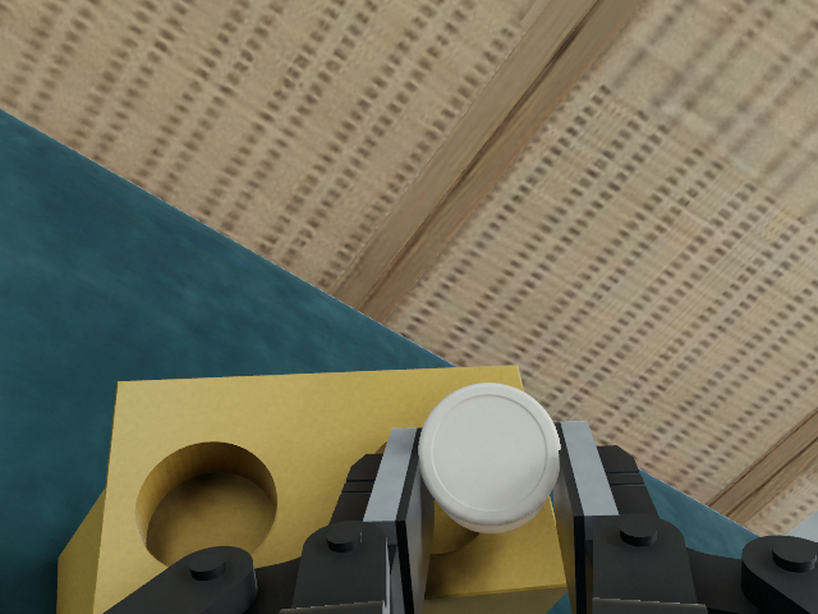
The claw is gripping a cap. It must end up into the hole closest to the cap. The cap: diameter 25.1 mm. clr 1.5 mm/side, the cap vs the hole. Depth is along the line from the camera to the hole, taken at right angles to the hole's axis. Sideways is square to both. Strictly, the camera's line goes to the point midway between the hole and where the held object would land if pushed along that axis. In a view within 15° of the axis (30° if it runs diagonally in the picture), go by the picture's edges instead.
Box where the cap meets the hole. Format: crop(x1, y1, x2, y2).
crop(290, 184, 720, 614)
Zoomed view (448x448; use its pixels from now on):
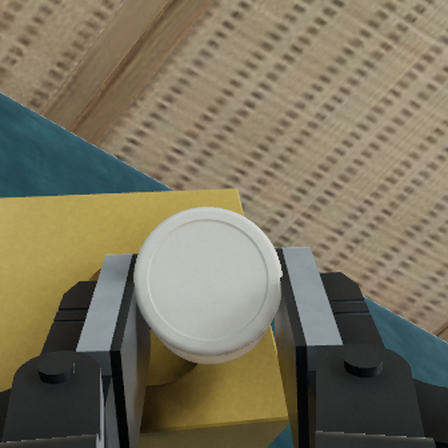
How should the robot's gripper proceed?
Swing the cap's tail end 5° to the right and 21° away from the viewer, pivoting on its leading end. Move the cap 10.4 mm to the left and 5.0 mm toward the viewer. Then slide it straight in.
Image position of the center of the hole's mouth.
[144, 317]
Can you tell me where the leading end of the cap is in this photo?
[209, 299]
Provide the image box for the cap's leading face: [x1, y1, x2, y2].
[146, 236, 272, 364]
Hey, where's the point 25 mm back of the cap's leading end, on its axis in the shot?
[207, 279]
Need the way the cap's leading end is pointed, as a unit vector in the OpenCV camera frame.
[0.11, 0.33, 0.94]
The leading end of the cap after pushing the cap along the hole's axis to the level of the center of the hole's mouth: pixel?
[199, 318]
